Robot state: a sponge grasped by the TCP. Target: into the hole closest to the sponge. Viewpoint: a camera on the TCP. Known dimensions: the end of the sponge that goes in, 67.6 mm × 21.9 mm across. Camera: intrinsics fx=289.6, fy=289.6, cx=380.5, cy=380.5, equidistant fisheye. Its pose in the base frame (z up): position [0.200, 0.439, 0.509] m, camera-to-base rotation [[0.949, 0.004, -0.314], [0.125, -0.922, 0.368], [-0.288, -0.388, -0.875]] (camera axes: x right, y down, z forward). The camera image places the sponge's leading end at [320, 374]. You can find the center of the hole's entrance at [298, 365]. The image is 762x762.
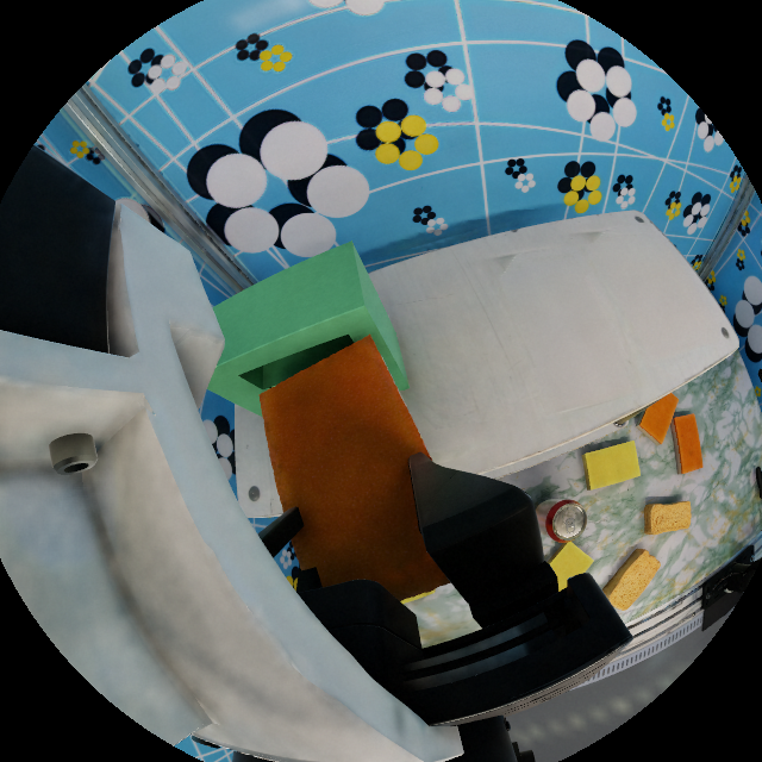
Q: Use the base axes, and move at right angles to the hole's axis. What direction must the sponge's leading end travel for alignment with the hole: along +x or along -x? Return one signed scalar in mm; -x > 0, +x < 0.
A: +10.2
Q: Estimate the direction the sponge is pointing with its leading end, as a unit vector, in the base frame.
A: [-0.50, 0.87, -0.01]
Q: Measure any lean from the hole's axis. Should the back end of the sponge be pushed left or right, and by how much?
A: Left, 10°
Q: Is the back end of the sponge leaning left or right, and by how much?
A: Right, 10°
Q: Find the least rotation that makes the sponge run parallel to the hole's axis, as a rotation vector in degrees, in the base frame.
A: [1, 0, -12]
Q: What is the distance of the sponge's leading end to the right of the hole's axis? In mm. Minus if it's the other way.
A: +11.2
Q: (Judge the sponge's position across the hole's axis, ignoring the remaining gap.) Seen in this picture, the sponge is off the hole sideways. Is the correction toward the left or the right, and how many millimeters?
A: Toward the left, 11.2 mm
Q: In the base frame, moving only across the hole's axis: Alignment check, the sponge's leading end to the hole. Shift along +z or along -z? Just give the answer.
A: +z
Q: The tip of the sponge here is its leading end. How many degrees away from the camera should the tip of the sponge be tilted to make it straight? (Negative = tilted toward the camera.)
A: -6°
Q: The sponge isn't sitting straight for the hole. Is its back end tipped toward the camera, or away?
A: Toward
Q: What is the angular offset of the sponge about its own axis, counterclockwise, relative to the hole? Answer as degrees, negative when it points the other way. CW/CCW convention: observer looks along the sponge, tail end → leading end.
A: -1
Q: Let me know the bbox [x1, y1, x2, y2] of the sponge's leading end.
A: [258, 333, 382, 407]
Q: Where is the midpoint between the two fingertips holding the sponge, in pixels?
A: [360, 487]
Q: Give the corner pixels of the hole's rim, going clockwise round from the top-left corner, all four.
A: [238, 375], [348, 333], [364, 355], [261, 390]
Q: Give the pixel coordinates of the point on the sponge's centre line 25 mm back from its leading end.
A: [333, 414]
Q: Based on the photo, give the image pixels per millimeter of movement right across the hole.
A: 1.8
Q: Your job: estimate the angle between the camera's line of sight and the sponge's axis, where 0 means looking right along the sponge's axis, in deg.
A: 55
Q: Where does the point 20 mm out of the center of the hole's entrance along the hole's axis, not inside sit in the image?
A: [300, 399]
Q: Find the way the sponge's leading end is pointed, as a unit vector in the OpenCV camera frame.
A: [-0.36, -0.80, 0.49]
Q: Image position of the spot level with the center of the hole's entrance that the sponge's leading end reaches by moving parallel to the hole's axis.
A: [319, 362]
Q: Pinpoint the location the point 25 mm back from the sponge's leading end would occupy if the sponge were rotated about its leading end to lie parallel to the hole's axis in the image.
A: [324, 418]
